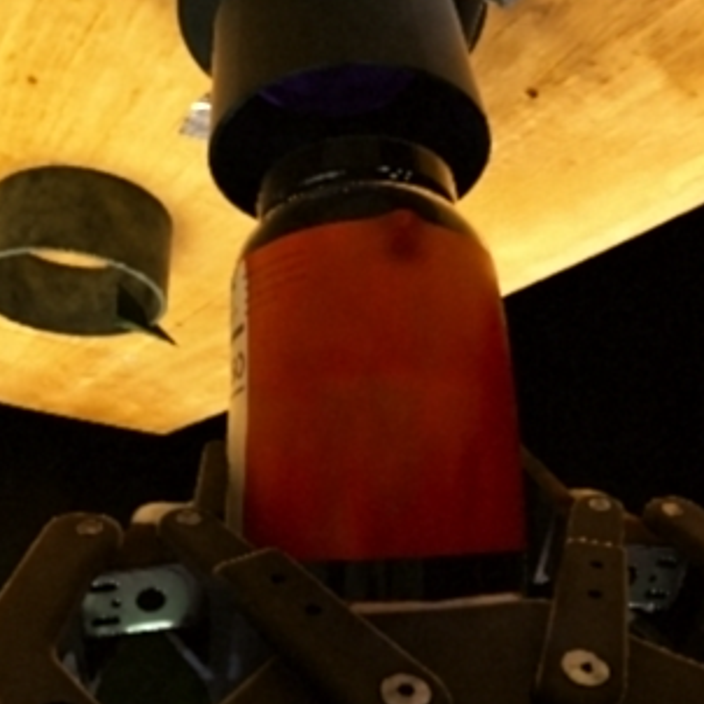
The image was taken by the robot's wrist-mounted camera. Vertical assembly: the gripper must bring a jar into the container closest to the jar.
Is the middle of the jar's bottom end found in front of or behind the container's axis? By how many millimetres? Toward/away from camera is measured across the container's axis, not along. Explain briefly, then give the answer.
Leading end at x=356, y=196, container at x=351, y=165
Gap along the axis ≈ 3.9 mm
Pushed straight in, it lands at x=355, y=185
Its miss has a component of 20.4 px away from the viewer
Scale that way ≈ 2.08 px/mm
Offset = 20.4 / 2.08 = 9.8 mm
Answer: Behind, 9.8 mm
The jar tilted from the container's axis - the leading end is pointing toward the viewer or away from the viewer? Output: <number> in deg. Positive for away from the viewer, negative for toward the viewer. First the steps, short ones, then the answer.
If it were straight, the jar would be seen about 55° from end-on
It's seen about 56° from end-on
Its rear end leans 56 - 55 = 1° away from the viewer, so its leading end points toward the viewer
Answer: -1
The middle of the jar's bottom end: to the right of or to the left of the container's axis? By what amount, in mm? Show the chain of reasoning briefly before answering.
Leading end at x=356, y=196, container at x=351, y=165
Gap along the axis ≈ 3.9 mm
Pushed straight in, it lands at x=355, y=185
Its miss has a component of 2.1 px to the right
Scale that way ≈ 3.5 px/mm
Offset = 2.1 / 3.5 = 0.6 mm
Answer: Right, 0.6 mm
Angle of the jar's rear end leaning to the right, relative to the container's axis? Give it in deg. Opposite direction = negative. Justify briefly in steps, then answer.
Leading end at x=356, y=196
50 mm back along its center line: x=367, y=362
If it were straight, that would be at x=368, y=361
The difference has a component of 1.5 px to the left
At about 3.95 px/mm, that's 1.5 / 3.95 = 0.4 mm
Its rear end leans asin(0.4 / 50) = 0° that way
Answer: 0
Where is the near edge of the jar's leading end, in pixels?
x=350, y=134
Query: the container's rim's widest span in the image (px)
271 px
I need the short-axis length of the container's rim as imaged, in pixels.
169 px
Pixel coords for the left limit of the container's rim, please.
x=217, y=178
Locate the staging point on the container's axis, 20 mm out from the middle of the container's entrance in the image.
x=356, y=225
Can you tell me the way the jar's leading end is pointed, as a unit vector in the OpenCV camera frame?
[0.02, -0.91, 0.41]
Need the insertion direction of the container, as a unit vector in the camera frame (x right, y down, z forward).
[0.02, -0.90, 0.43]
